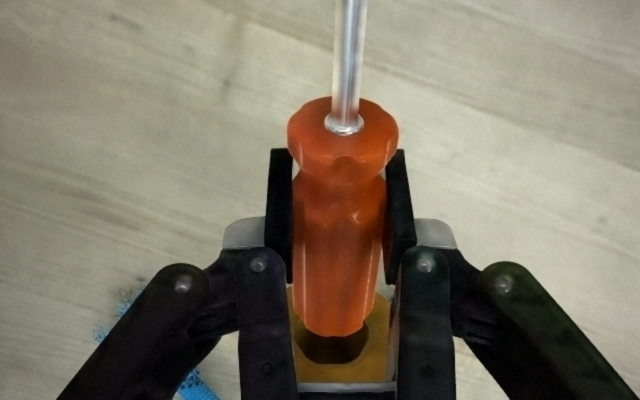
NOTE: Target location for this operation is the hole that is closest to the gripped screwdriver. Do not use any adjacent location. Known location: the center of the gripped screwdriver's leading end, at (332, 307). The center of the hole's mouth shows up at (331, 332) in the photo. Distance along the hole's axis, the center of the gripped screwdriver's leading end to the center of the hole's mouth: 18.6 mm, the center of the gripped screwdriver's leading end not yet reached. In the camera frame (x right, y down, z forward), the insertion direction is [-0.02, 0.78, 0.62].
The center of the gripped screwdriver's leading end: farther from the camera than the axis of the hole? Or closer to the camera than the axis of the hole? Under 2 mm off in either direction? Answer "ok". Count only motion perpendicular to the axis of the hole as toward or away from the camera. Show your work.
Leading end at (332, 307), hole at (331, 332)
Gap along the axis ≈ 18.6 mm
Pushed straight in, it lands at (330, 338)
Its miss has a component of 5.8 px closer to the camera
Scale that way ≈ 2.06 px/mm
Offset = 5.8 / 2.06 = 2.8 mm
Final answer: Closer
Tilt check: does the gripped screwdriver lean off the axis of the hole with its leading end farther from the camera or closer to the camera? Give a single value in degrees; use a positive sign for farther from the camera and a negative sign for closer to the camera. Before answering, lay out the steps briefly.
If it were straight, the gripped screwdriver would be seen about 40° from end-on
It's seen about 34° from end-on
Its back end leans 40 - 34 = 6° closer to the camera, so its leading end points farther from the camera
Final answer: 6
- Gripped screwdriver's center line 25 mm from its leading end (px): (335, 266)
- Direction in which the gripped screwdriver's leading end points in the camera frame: [-0.02, 0.72, 0.70]
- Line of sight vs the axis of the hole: 37°
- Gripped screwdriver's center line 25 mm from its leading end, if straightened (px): (335, 261)
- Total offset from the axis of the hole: 2.8 mm
